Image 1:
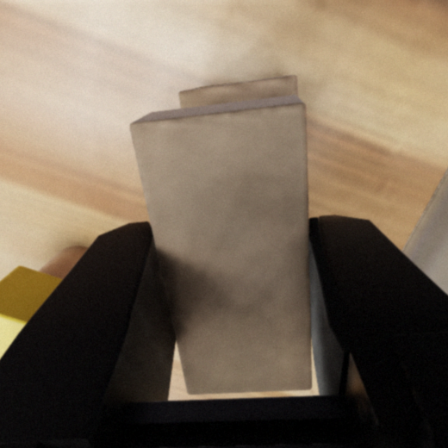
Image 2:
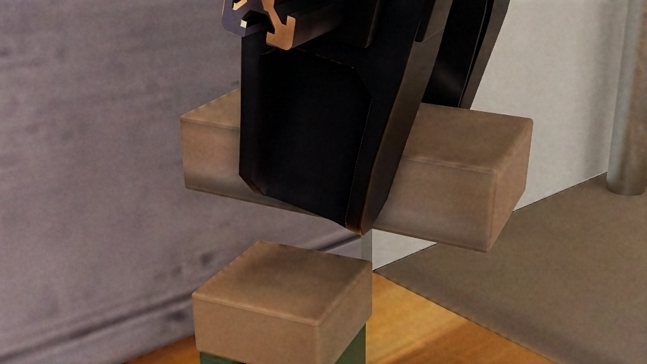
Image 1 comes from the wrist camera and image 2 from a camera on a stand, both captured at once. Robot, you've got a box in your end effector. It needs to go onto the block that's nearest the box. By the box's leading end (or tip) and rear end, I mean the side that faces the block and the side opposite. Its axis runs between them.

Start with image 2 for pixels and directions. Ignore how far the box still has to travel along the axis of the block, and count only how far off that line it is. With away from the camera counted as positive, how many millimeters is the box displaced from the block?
-10.6 mm
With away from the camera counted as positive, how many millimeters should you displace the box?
10.6 mm
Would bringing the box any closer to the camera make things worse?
Yes
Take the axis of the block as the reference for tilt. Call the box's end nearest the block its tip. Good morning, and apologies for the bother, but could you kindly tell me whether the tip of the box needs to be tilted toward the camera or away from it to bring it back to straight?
Toward
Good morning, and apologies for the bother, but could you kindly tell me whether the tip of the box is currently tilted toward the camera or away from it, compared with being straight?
Away
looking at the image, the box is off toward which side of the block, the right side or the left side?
the right side
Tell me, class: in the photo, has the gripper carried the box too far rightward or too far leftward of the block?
It has carried it too far rightward.
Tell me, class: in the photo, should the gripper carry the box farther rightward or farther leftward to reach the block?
It should carry it farther leftward.
